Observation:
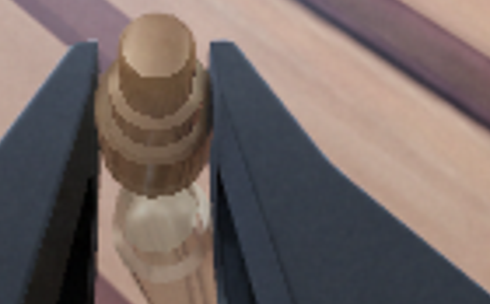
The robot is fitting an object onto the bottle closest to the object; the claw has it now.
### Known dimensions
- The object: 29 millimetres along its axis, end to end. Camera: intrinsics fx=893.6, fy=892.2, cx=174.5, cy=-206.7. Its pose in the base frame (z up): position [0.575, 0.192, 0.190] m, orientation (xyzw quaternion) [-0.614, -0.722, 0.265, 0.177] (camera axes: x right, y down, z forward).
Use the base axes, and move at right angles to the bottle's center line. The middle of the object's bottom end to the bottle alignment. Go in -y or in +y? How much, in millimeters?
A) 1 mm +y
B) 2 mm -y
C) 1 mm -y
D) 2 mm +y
A
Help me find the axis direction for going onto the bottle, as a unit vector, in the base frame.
[0.00, 0.00, -1.00]
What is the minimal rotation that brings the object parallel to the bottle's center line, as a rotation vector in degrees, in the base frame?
[5, 3, 0]
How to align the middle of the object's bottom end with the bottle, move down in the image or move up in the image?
Down
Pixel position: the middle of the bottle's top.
(156, 206)
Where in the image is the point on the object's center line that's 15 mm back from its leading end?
(156, 95)
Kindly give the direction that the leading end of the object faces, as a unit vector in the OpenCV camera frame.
[-0.02, 0.62, 0.78]
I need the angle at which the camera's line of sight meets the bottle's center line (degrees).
13
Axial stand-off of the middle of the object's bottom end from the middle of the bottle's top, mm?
Unclear from nearly end-on: probably 0 to 8 mm. A look from the side would help.
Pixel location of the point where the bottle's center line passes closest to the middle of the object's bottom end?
(152, 195)
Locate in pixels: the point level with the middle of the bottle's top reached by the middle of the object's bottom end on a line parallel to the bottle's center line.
(159, 151)
